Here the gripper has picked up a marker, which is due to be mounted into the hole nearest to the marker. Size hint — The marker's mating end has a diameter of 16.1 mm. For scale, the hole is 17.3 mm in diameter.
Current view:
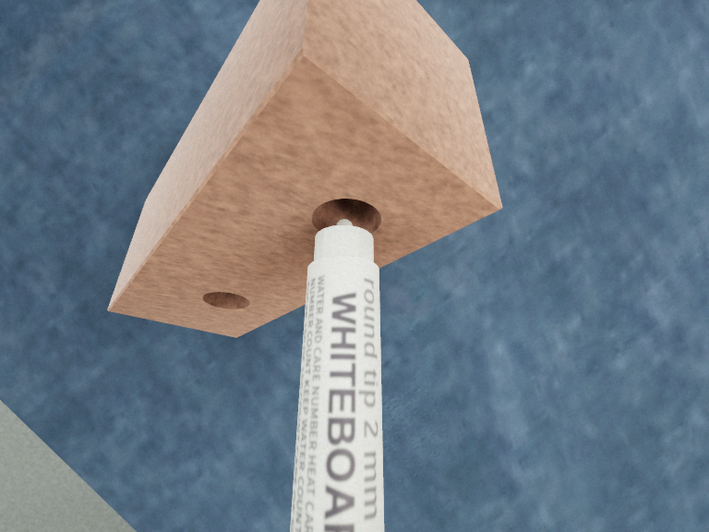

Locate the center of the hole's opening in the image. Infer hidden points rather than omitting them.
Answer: (346, 220)

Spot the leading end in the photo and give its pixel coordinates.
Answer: (344, 220)

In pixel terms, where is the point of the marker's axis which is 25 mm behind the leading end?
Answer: (342, 323)

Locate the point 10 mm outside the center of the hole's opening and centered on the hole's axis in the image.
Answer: (345, 255)

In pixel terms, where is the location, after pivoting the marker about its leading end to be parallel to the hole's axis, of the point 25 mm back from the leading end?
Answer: (342, 319)

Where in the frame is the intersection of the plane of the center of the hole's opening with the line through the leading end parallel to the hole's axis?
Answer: (344, 213)

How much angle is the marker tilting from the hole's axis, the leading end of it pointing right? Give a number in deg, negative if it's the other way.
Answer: 0

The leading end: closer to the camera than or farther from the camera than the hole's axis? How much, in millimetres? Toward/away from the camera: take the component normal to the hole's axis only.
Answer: 3 mm closer

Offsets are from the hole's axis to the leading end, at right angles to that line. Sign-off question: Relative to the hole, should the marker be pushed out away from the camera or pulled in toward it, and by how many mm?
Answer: Out away from the camera, 3 mm

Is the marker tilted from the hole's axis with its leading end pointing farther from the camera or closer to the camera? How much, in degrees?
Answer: 5° closer

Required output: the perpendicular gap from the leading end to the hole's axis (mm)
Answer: 3
